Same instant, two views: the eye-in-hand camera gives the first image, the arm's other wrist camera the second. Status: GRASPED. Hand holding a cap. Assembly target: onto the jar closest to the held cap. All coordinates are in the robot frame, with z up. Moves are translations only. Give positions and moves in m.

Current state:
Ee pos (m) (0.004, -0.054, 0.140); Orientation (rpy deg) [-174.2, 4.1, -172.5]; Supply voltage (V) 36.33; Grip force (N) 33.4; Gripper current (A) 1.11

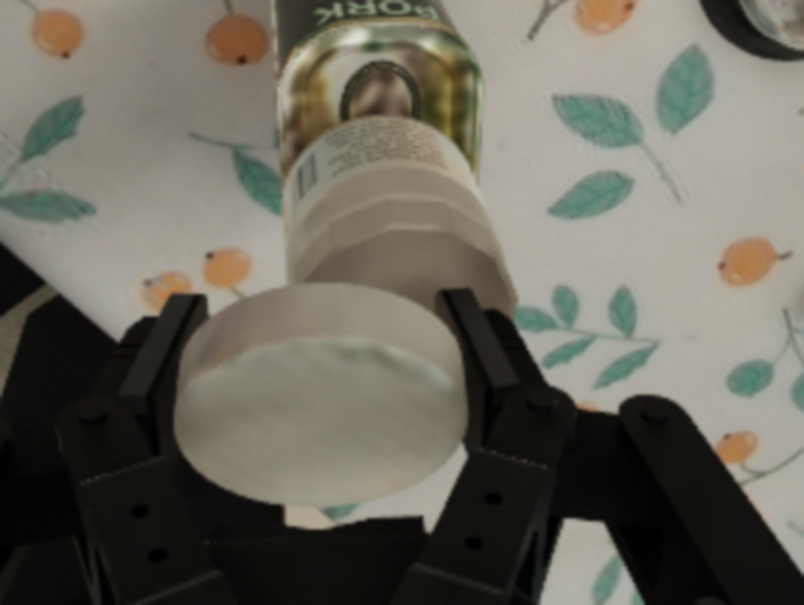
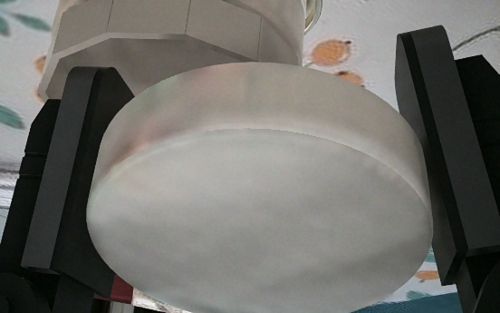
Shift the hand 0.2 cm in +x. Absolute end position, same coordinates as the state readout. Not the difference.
(0.006, -0.054, 0.140)

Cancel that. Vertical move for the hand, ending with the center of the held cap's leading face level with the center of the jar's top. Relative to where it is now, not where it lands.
(0.000, 0.000, -0.015)

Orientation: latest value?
[-174.2, 4.1, -172.5]
